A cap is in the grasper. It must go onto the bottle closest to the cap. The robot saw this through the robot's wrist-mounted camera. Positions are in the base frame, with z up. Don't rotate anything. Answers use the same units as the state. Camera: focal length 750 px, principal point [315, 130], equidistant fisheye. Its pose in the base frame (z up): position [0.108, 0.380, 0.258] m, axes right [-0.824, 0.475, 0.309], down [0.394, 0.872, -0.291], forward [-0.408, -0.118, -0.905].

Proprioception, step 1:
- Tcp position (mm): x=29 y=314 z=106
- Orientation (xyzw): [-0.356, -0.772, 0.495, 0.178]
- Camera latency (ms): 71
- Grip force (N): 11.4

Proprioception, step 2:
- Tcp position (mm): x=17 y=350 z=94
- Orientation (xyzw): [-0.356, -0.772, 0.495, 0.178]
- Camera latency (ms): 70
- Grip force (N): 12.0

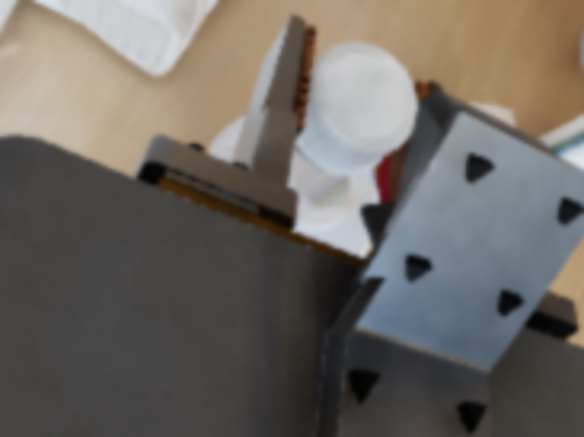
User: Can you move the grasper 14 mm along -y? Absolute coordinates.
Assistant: x=17 y=336 z=94
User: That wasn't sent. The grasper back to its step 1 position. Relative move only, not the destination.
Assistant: x=12 y=-36 z=12
